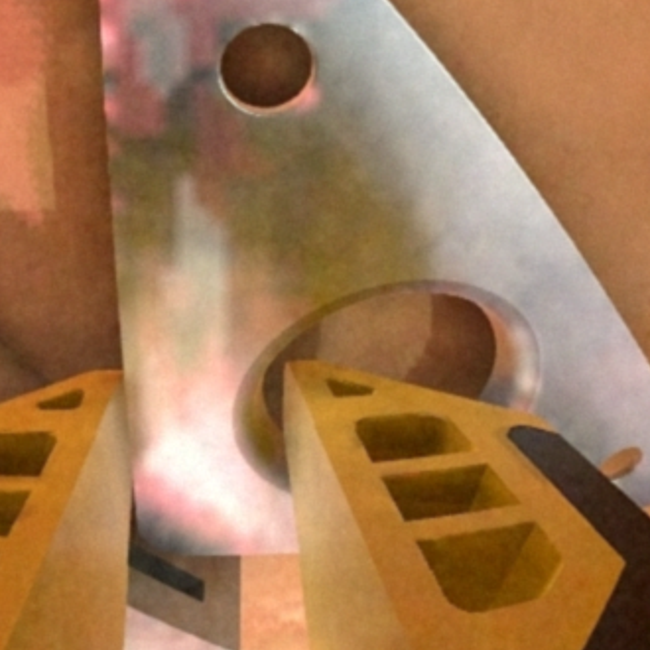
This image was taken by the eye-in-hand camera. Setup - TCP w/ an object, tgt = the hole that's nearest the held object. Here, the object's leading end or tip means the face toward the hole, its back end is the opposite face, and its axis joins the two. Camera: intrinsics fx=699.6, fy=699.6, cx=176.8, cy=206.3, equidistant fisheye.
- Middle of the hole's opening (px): (130, 554)
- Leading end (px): (155, 543)
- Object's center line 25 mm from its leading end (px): (268, 481)
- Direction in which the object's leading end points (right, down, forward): [-0.70, 0.61, 0.37]
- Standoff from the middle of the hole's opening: 1 mm

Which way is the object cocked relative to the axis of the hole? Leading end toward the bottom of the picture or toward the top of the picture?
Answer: Down

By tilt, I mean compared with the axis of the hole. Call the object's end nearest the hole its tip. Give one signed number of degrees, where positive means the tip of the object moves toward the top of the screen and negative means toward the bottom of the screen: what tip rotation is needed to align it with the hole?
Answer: 4

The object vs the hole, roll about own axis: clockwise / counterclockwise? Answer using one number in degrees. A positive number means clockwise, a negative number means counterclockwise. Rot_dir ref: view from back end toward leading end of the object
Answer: 0

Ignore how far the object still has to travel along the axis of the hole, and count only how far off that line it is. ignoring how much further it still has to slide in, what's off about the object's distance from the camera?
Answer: it's too far

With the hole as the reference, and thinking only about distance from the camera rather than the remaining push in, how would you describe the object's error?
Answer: Further from the camera than the target
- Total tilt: 4°
